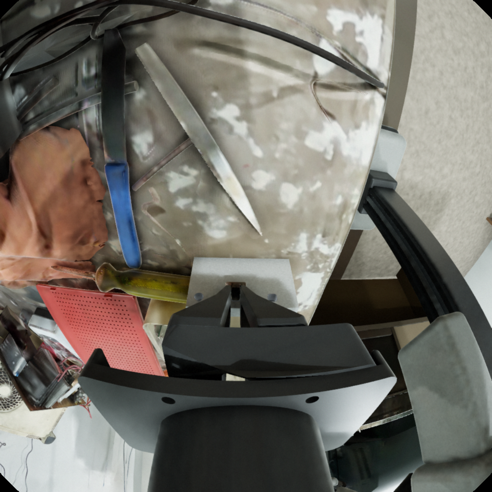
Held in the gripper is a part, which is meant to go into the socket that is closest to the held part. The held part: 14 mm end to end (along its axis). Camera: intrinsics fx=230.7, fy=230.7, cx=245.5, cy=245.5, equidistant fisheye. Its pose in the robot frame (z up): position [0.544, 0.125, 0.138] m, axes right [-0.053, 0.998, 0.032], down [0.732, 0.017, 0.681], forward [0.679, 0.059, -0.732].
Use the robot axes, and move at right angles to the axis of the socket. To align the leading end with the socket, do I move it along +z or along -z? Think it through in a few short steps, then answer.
Move right ≈ 0.2 mm, along [0.00, 1.00, 0.03]
Move to the far side ≈ 5.0 mm, along [0.00, 0.03, -1.00]
z: 0.2 × 0.03 + 5.0 × -1.0 = -5.0 mm
Answer: -z
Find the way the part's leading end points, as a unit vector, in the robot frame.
[0.99, -0.01, 0.13]
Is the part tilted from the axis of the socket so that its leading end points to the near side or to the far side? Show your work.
If it were straight, the part would be seen about 34° from end-on
It's seen about 42° from end-on
Its back end leans 42 - 34 = 8° to the far side, so its leading end points to the near side
Answer: near side
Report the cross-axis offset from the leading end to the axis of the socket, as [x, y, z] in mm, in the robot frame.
[0.0, 0.3, -4.9]
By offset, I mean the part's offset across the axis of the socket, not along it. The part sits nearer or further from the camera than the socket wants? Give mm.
Nearer, 5.0 mm.
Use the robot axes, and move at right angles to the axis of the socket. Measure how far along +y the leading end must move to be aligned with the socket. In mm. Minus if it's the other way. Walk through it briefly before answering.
Move right ≈ 0.2 mm, along [0.00, 1.00, 0.03]
Move to the far side ≈ 5.0 mm, along [0.00, 0.03, -1.00]
y: 0.2 × 1.0 + 5.0 × 0.03 = 0.4 mm
Answer: 0.4
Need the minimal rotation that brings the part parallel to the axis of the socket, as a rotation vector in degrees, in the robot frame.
[0, 7, 0]
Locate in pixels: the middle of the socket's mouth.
[235, 297]
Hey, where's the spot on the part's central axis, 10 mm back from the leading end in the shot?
[235, 288]
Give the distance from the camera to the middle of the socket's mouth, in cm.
17.2 cm
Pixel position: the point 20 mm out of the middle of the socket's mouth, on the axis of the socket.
[236, 280]
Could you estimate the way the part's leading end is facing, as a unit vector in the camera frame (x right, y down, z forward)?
[-0.06, 0.81, 0.58]
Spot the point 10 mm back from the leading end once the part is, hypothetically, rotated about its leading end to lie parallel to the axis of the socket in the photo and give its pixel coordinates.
[235, 289]
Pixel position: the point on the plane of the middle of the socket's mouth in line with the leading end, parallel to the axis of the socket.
[235, 303]
